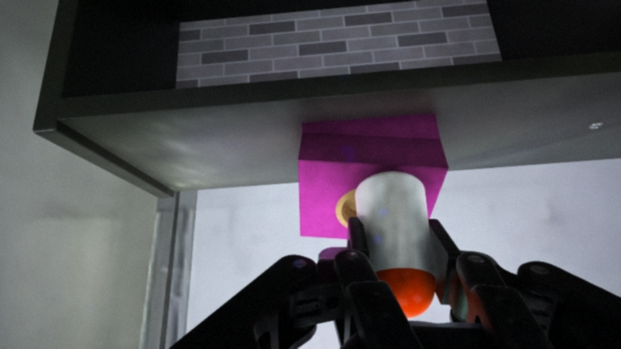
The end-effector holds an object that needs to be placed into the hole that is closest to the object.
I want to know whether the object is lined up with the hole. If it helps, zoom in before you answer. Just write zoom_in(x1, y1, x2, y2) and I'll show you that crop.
zoom_in(230, 29, 550, 349)
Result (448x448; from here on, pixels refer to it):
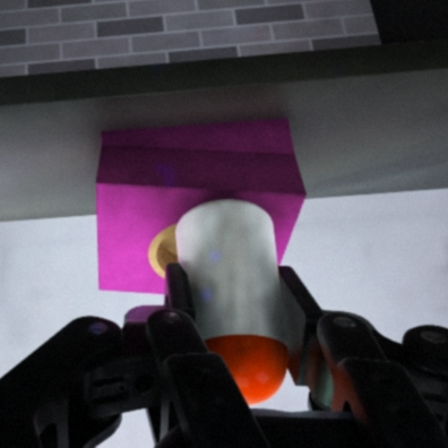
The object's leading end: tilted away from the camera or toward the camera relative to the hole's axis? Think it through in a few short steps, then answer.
If it were straight, the object would be seen about 47° from end-on
It's seen about 56° from end-on
Its back end leans 56 - 47 = 9° away from the camera, so its leading end points toward the camera
Final answer: Toward
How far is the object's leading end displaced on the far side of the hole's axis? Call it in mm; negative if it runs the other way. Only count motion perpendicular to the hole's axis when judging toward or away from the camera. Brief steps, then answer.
Leading end at [222, 224], hole at [202, 255]
Gap along the axis ≈ 6.6 mm
Pushed straight in, it lands at [221, 211]
Its miss has a component of 43.2 px toward the camera
Scale that way ≈ 1.77 px/mm
Offset = 43.2 / 1.77 = 24.4 mm
Final answer: -24.4
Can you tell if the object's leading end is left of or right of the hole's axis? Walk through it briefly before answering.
Leading end at [222, 224], hole at [202, 255]
Gap along the axis ≈ 6.6 mm
Pushed straight in, it lands at [221, 211]
Its miss has a component of 23.0 px right
Scale that way ≈ 2.66 px/mm
Offset = 23.0 / 2.66 = 8.6 mm
Final answer: Right
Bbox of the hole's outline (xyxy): [156, 224, 248, 283]
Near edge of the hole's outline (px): [198, 224]
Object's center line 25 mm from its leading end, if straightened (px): [228, 281]
